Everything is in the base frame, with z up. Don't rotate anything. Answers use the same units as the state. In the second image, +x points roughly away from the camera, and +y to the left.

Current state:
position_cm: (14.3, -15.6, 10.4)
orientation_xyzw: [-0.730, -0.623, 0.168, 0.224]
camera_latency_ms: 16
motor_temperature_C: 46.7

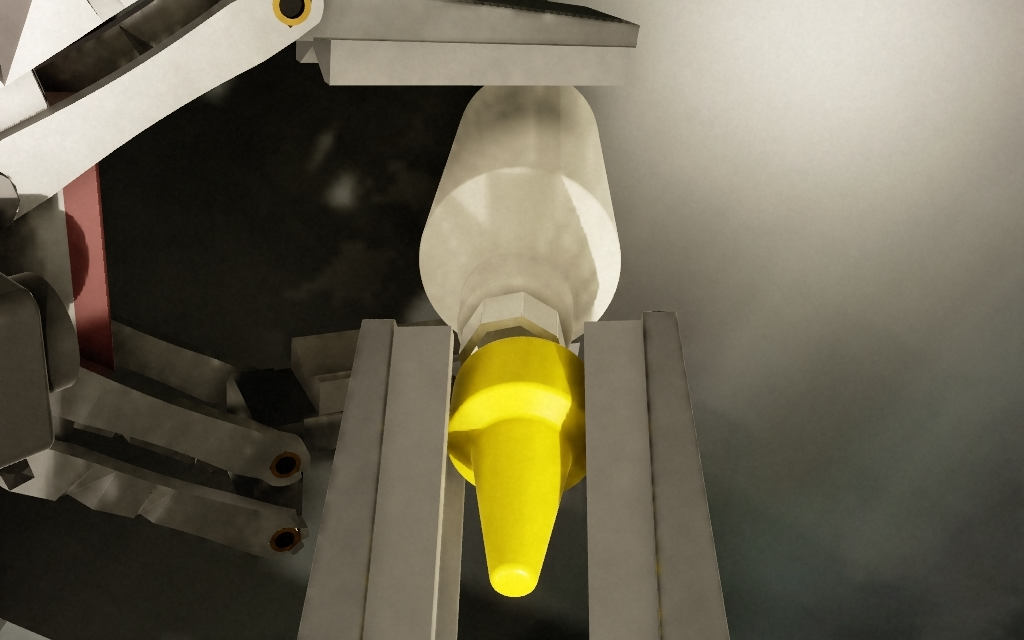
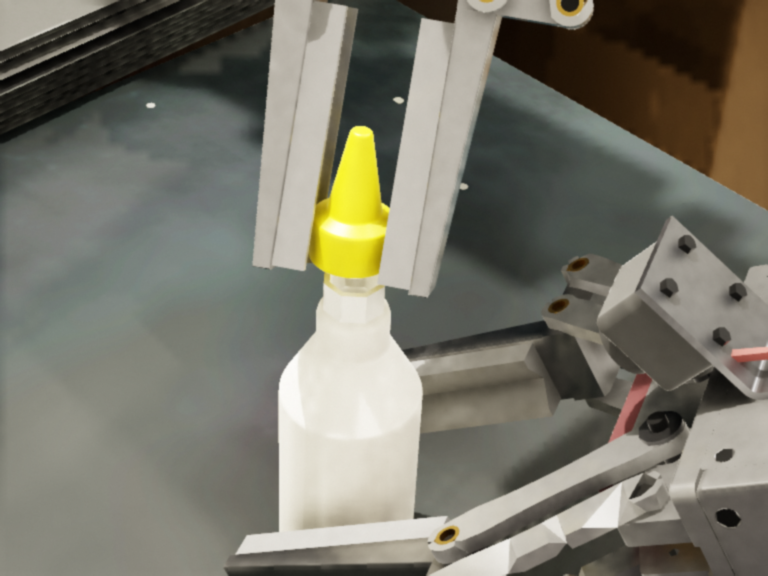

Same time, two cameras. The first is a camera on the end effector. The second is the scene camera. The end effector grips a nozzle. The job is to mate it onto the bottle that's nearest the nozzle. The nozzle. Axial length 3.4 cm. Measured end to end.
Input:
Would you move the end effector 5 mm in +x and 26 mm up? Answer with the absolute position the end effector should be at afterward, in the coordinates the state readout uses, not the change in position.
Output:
(14.8, -15.6, 13.0)

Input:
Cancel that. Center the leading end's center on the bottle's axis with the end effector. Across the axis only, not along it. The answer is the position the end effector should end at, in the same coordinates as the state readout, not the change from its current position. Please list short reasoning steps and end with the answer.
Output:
Now at (14.3, -15.6, 10.4)
Move by (-0.3, -0.1, 0.0)
x: 14.3 - 0.3 = 14.0
y: -15.6 - 0.1 = -15.7
z: 10.4 + 0.0 = 10.4
Answer: (14.0, -15.7, 10.4)
